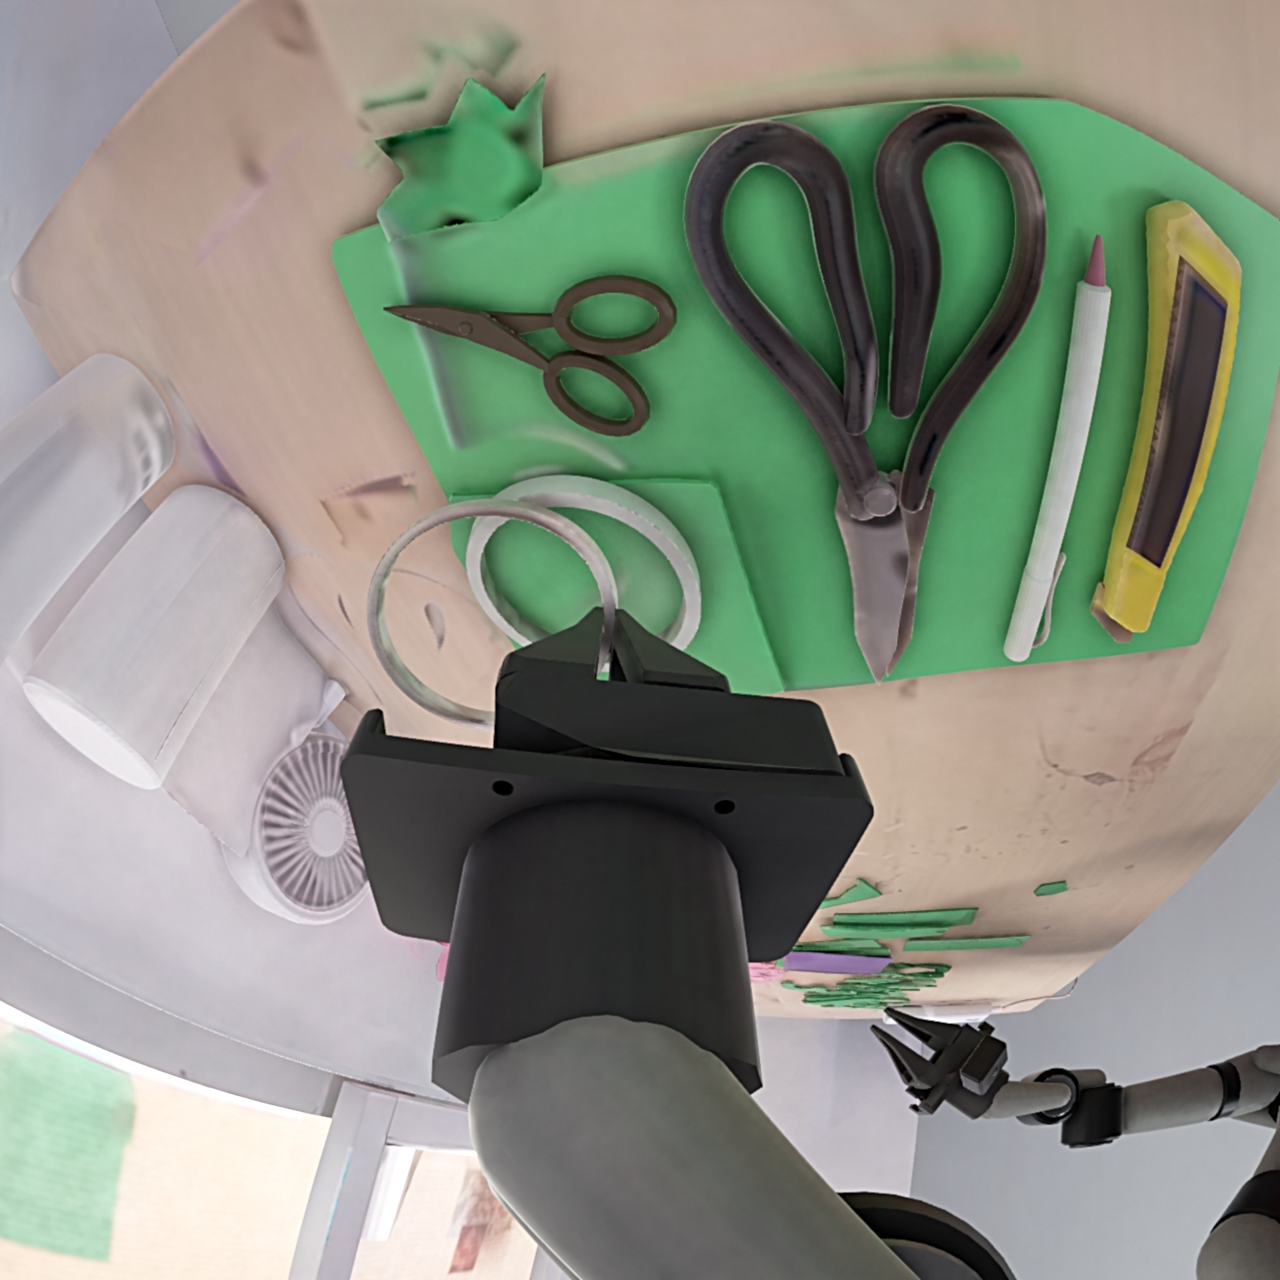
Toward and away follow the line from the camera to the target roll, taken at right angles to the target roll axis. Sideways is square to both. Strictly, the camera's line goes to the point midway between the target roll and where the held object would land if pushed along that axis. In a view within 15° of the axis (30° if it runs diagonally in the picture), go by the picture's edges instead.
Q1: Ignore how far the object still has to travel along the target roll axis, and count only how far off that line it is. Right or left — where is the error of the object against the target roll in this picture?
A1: Left
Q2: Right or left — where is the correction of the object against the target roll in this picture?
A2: Right
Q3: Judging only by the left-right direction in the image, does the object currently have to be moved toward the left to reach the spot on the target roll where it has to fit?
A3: No
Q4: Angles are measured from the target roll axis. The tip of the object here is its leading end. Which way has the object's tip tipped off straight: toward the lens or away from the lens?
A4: Away from the lens, by 26°.
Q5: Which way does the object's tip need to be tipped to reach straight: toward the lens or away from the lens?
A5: Toward the lens, by 26°.
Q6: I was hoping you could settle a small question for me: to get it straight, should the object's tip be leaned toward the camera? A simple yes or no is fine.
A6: Yes
